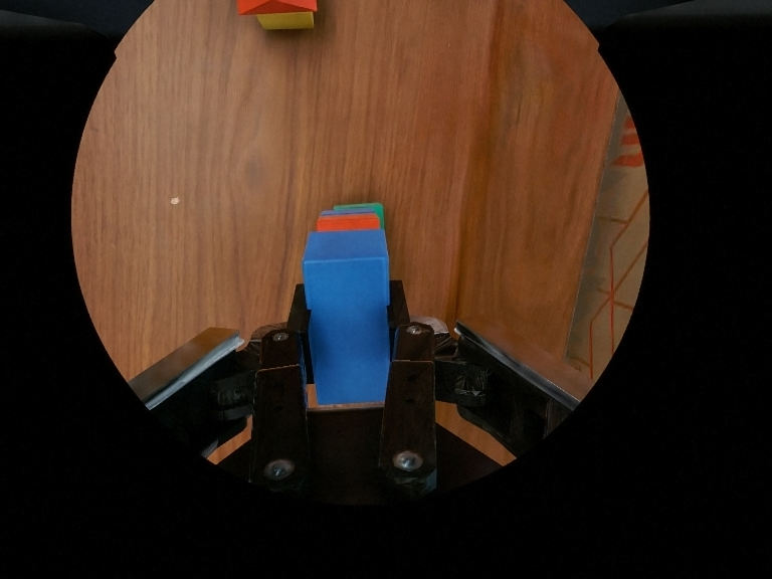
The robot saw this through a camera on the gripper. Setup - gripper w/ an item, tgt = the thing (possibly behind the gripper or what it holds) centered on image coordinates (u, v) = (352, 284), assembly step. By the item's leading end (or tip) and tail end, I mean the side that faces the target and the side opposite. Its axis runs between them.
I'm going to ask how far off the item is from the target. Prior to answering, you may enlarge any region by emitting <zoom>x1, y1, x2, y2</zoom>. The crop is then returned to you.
<zoom>210, 170, 510, 470</zoom>
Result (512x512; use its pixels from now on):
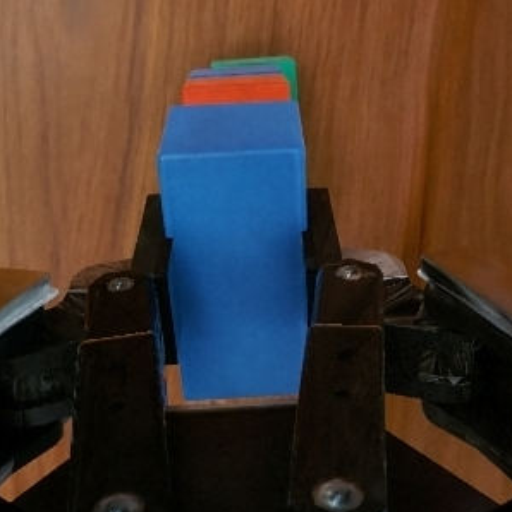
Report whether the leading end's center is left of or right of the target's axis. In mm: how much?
Left, 1 mm
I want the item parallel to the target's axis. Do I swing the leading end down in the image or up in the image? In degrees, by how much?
Down, 13°
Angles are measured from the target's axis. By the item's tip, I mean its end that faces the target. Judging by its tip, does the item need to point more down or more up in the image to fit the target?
down
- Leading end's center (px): [241, 220]
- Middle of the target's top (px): [242, 194]
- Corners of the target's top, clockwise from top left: [179, 86], [291, 80], [301, 295], [196, 302]
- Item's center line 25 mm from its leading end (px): [240, 274]
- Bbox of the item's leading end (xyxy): [168, 98, 304, 328]
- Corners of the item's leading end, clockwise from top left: [168, 104], [297, 98], [304, 322], [191, 328]
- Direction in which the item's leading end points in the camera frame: [-0.06, -0.44, 0.90]
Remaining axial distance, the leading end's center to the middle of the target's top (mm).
Hard to tell when looking along the axis: roughly 25 to 49 mm. A side view would help.
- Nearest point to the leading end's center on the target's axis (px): [244, 221]
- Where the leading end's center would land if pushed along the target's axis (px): [240, 193]
